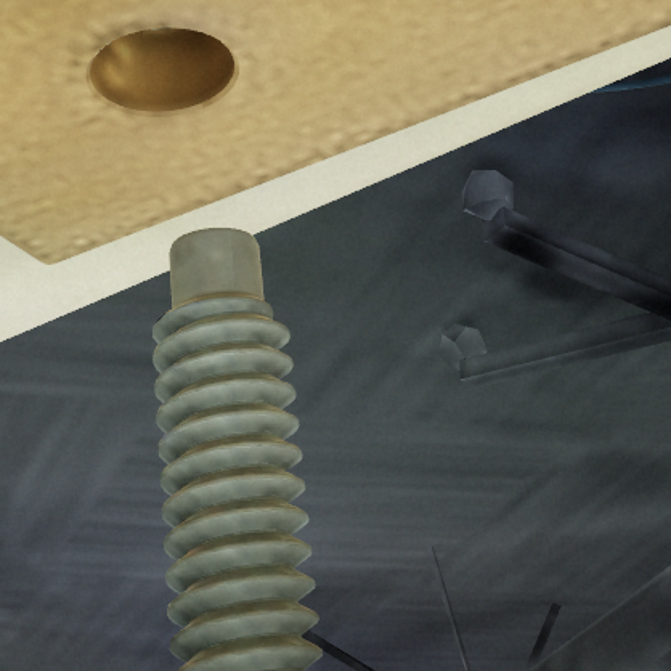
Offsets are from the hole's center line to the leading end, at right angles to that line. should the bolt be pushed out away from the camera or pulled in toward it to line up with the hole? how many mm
pulled in toward the camera, 5.9 mm
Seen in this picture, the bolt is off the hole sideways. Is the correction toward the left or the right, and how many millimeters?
Toward the left, 3.1 mm
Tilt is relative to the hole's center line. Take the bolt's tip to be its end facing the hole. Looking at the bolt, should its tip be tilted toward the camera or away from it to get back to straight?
away
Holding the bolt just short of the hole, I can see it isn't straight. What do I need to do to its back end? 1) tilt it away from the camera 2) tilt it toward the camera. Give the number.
2
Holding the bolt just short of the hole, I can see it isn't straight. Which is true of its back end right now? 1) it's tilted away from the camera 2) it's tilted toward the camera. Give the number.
1
